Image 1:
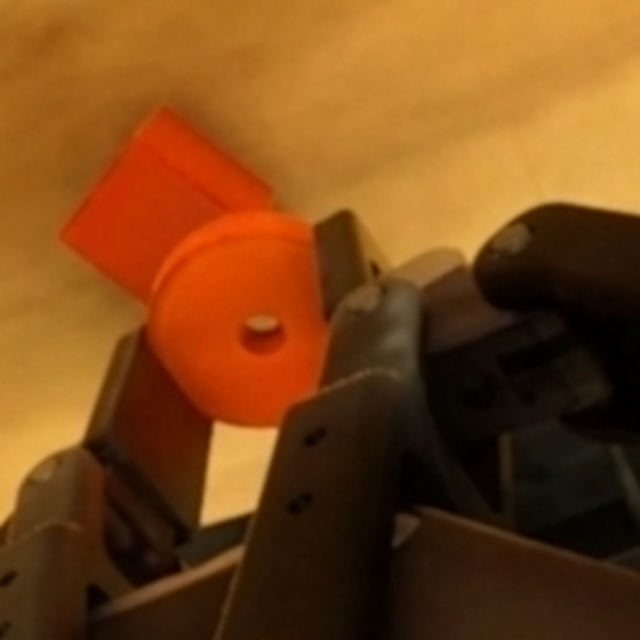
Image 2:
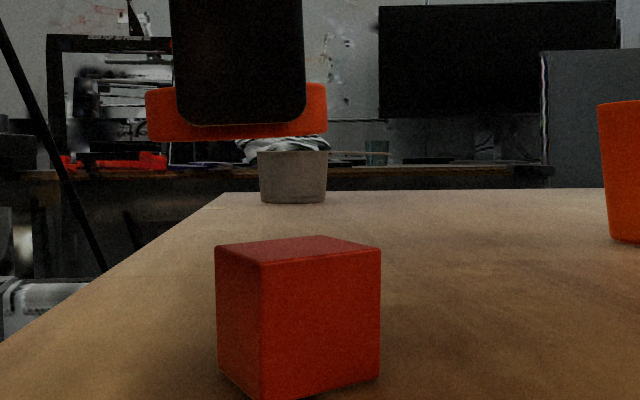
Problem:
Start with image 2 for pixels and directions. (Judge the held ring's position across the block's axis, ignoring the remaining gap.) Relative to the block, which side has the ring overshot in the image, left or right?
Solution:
Left

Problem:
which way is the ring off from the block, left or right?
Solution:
left

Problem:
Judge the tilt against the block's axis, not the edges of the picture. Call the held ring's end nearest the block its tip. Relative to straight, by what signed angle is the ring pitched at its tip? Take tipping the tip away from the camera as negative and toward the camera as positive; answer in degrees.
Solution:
-3°

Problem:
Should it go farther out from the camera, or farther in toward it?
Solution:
Farther out from the camera, 19.0 mm.

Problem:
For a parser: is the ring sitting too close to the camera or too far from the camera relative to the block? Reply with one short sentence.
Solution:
It is too close to the camera.

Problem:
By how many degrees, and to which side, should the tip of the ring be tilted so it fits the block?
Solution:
3° to the left

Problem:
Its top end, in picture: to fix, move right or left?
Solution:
right

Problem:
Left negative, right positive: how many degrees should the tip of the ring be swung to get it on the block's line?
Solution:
-3°
